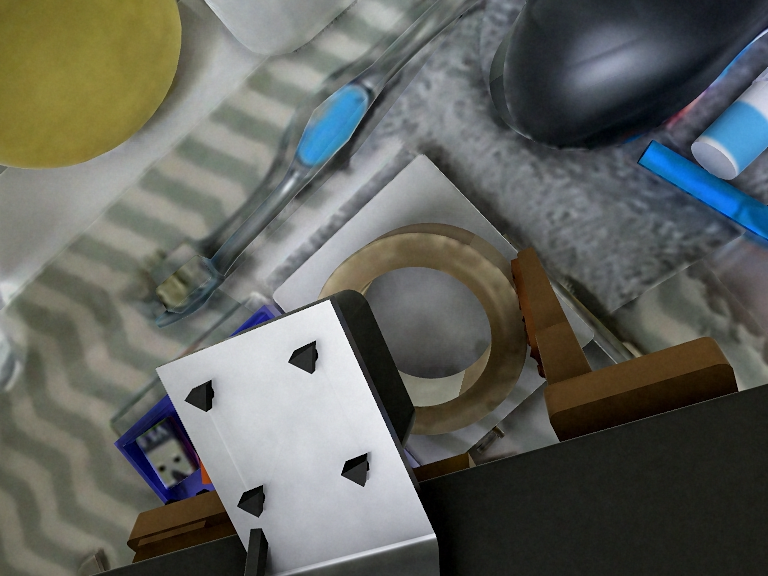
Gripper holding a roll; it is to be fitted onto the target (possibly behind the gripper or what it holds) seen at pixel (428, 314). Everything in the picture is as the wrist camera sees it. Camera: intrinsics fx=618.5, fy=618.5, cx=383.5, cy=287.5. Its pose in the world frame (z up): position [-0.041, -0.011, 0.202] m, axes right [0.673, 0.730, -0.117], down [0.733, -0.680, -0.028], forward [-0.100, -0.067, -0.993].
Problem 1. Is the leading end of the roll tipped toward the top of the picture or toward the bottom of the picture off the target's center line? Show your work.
Leading end at [427, 317]
10 mm back along its center line: [421, 327]
If it were straight, that would be at [425, 317]
The difference has a component of 9.7 px toward the bottom of the picture
At about 3.83 px/mm, that's 9.7 / 3.83 = 2.5 mm
Its tail end leans asin(2.5 / 10) = 14° that way, so its leading end points toward the top of the picture
Answer: Up

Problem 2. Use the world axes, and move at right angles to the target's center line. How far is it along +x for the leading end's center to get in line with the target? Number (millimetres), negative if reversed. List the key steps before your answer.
Move right ≈ -0.5 mm, along [0.68, 0.74, 0.00]
Move toward the bottom of the picture ≈ -0.5 mm, along [0.74, -0.68, 0.00]
x: -0.5 × 0.68 + -0.5 × 0.74 = -0.7 mm
Answer: -0.7

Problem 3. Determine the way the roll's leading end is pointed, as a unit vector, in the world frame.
[-0.11, 0.25, -0.96]

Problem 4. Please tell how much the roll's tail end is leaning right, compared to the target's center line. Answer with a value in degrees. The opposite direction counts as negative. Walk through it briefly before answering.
Leading end at [427, 317]
10 mm back along its center line: [421, 327]
If it were straight, that would be at [425, 317]
The difference has a component of 4.2 px left
At about 3.83 px/mm, that's 4.2 / 3.83 = 1.1 mm
Its tail end leans asin(1.1 / 10) = 6° that way, so its leading end points right
Answer: -6

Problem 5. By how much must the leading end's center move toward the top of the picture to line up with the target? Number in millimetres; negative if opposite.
0.5

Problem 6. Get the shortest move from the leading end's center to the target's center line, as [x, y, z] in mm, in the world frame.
[-0.7, 0.0, 0.0]
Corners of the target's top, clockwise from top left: [268, 295], [421, 149], [598, 335], [434, 482]
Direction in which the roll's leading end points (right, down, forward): [0.22, -0.23, 0.95]

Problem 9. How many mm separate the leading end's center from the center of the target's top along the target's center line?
Unclear when looking along the axis: roughly 10 to 29 mm. A look from the side would help.
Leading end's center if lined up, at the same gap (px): [425, 315]
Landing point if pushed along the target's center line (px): [429, 316]
